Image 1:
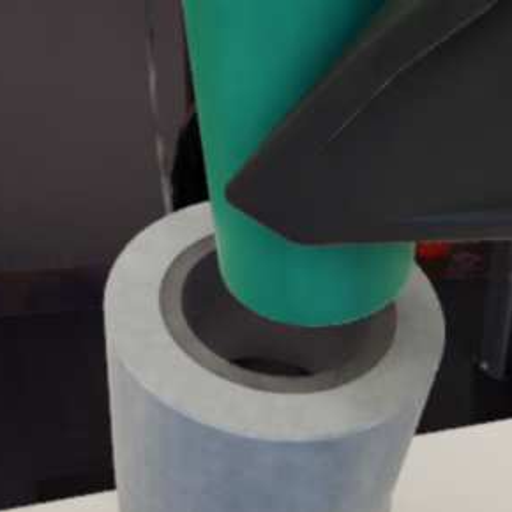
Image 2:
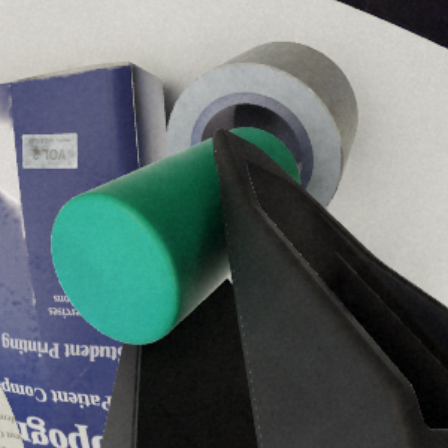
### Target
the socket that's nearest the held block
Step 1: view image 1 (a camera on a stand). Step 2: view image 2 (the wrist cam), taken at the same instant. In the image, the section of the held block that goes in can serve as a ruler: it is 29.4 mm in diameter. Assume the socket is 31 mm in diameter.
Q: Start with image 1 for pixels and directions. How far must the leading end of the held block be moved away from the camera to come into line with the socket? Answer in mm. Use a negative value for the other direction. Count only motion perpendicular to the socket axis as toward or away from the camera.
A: 0

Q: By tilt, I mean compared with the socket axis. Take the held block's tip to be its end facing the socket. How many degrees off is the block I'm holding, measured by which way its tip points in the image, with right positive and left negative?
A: 10°

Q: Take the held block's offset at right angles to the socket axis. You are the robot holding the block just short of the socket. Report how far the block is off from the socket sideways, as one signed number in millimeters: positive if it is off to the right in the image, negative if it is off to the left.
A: +5 mm

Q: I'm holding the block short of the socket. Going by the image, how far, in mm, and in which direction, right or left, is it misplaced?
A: 5 mm, right

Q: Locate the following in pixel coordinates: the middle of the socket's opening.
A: (280, 303)

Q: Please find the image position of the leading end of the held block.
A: (317, 261)

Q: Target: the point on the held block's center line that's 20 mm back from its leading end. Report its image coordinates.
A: (312, 146)

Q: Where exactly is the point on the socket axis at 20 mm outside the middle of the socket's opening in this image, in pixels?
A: (295, 202)

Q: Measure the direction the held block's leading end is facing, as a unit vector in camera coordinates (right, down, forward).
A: [-0.01, 0.63, 0.78]

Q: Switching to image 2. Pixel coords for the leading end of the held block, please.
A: (251, 179)

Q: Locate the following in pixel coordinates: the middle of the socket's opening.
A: (249, 155)

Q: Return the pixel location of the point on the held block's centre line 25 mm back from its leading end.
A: (206, 208)

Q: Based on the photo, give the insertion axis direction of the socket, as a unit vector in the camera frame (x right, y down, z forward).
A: [0.36, -0.33, 0.87]

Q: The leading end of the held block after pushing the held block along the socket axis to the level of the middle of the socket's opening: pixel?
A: (261, 166)

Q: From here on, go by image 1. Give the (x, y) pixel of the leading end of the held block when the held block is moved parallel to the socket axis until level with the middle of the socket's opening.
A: (308, 306)
